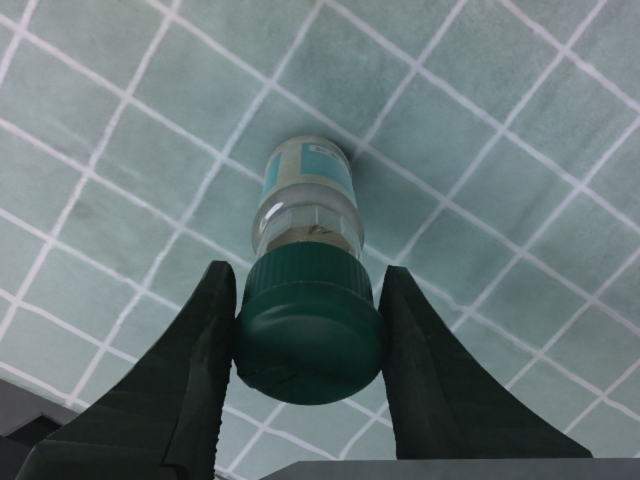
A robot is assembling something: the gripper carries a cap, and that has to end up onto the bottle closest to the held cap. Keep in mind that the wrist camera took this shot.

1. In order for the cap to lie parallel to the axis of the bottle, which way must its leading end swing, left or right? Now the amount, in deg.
Left, 1 deg
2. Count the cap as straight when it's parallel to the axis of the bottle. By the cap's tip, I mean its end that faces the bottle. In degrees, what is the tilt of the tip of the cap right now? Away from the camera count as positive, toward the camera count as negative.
-13°
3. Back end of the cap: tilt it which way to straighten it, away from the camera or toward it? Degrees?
Toward the camera, 13°
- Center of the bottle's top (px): (309, 271)
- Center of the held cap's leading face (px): (308, 291)
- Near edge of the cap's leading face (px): (308, 240)
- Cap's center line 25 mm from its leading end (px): (306, 363)
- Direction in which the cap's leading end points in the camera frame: [0.00, -0.58, 0.81]
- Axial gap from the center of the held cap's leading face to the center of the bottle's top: 11.8 mm
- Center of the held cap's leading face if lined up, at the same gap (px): (309, 291)
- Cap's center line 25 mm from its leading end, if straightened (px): (308, 344)
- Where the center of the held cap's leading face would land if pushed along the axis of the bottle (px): (308, 271)
